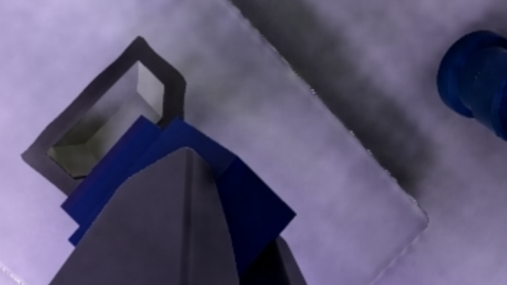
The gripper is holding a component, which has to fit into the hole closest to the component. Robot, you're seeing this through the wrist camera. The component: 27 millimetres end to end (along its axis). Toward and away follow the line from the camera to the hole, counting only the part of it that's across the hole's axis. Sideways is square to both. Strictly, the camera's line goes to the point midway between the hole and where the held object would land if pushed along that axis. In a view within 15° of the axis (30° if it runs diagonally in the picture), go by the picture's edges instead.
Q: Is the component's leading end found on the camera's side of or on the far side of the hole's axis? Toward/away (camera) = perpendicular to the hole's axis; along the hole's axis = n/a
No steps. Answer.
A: far side
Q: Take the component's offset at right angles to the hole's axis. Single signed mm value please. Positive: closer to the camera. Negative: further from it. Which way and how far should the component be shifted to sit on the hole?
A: 1.8
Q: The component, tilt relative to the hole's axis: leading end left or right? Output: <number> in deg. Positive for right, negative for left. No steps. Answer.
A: -7
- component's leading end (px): [119, 177]
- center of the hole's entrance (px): [114, 126]
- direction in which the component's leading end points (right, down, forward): [-0.41, -0.23, 0.88]
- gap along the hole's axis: 0.85 cm
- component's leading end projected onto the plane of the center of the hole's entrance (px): [100, 152]
